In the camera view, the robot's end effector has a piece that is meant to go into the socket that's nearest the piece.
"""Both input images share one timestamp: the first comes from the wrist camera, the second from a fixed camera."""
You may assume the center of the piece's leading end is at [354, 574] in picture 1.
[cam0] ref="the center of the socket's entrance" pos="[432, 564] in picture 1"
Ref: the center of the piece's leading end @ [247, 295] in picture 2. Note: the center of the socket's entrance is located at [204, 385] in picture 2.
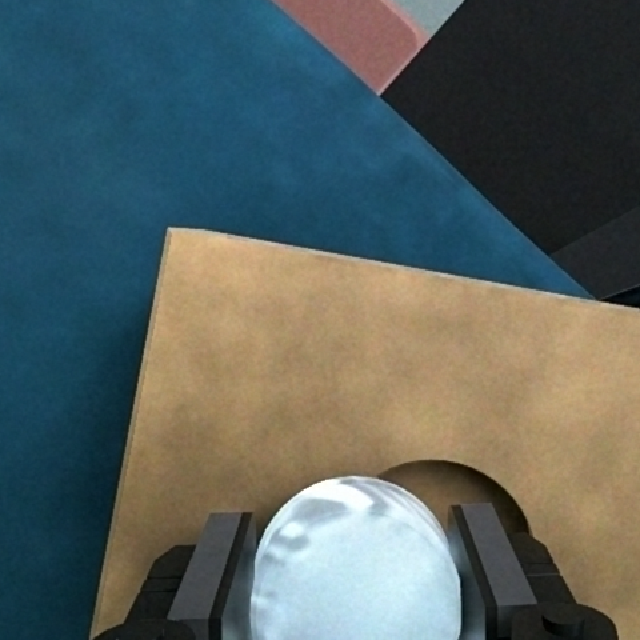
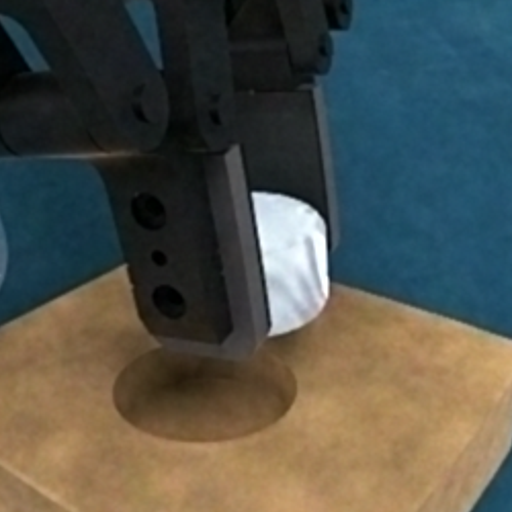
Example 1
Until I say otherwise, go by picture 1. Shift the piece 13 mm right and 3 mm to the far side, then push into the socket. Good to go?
Not yet. Tilt the piece's tail end 4 degrees left, pivoting on its leading end. Then make that move, and push it straight in.
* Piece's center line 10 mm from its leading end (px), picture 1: [353, 597]
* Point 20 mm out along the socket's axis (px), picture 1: [435, 609]
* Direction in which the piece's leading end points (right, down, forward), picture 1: [-0.06, 0.04, 1.00]
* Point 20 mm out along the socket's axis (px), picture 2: [199, 295]
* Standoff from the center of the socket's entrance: 15 mm
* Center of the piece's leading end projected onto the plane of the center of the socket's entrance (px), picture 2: [248, 359]
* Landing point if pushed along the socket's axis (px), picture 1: [359, 544]
